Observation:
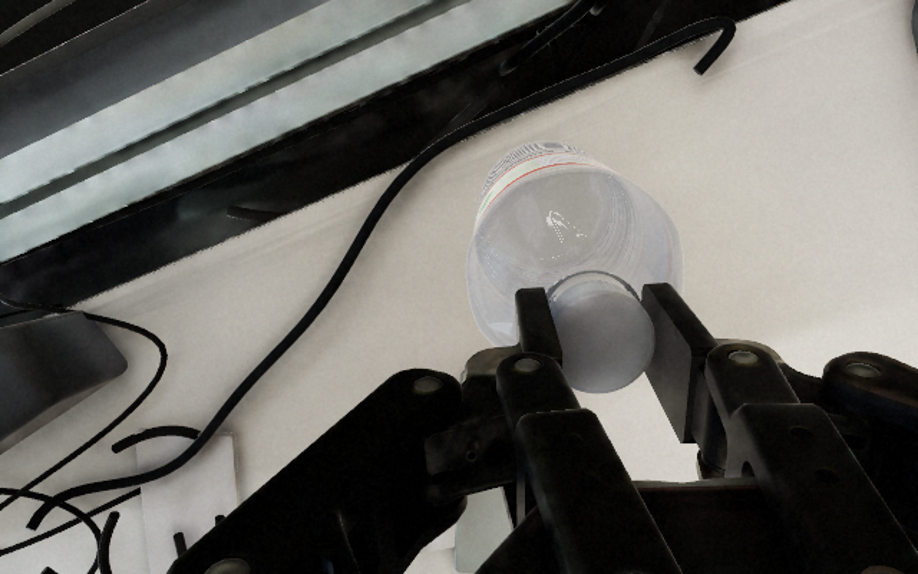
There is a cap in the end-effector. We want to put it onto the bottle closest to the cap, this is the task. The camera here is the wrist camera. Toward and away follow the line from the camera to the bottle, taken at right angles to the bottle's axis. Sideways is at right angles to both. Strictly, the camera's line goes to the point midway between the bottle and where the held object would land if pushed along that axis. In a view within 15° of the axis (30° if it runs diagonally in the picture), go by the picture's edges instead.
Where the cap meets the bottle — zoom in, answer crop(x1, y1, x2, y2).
crop(540, 230, 710, 400)
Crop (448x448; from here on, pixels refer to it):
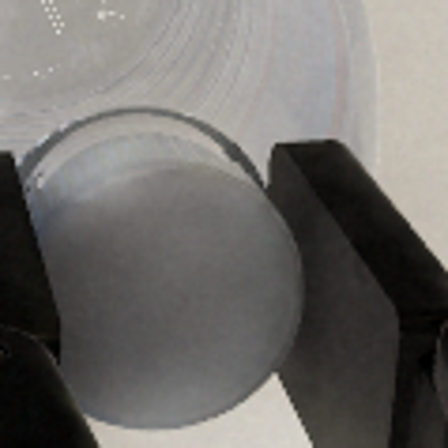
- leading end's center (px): (130, 242)
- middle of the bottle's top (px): (126, 210)
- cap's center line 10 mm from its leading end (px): (148, 277)
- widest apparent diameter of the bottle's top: 245 px
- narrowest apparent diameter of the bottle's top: 228 px
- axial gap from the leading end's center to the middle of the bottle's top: 3.7 mm
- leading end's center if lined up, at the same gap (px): (130, 222)
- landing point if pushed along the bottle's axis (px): (125, 230)
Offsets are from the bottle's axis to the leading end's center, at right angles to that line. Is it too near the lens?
No
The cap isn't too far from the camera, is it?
Yes, it is.
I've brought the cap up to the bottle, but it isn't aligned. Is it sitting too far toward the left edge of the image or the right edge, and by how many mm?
The left edge, 0.8 mm
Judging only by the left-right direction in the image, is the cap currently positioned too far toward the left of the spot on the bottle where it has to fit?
Yes
